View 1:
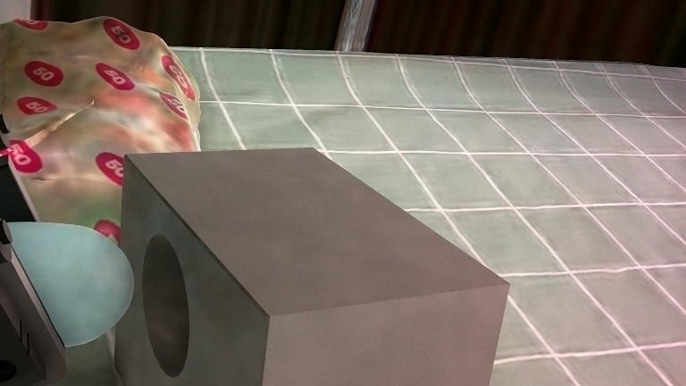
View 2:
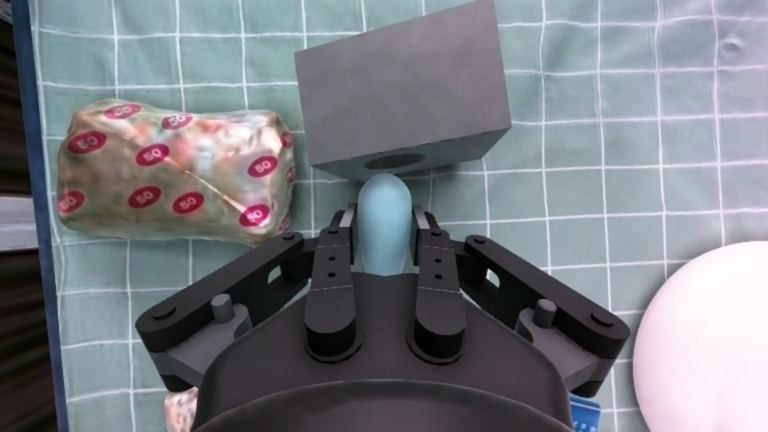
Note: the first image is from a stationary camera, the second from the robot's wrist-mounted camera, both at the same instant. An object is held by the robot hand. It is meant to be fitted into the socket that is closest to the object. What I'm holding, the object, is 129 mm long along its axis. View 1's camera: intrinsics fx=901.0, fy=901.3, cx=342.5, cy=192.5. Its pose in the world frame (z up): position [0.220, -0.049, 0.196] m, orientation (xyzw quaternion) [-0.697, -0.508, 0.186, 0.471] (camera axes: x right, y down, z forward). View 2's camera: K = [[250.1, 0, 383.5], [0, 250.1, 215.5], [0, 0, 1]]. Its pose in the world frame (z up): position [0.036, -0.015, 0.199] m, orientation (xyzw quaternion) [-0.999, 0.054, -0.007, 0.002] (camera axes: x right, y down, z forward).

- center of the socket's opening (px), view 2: (394, 162)

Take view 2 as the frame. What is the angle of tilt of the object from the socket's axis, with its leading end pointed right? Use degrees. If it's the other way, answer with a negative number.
8

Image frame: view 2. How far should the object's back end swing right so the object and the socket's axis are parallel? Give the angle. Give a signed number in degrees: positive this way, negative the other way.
8
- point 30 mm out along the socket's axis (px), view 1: (41, 320)
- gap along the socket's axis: 6 mm
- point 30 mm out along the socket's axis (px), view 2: (401, 212)
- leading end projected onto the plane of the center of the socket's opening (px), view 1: (157, 280)
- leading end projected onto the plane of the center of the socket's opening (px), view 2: (383, 162)
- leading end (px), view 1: (133, 283)
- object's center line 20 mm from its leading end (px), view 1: (50, 285)
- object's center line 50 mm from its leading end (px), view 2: (384, 259)
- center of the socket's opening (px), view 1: (164, 305)
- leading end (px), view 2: (384, 173)

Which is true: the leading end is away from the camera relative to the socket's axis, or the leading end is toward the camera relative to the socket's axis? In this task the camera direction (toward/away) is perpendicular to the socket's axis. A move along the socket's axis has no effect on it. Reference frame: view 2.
toward

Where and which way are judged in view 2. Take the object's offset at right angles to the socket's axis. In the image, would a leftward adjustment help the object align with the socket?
No
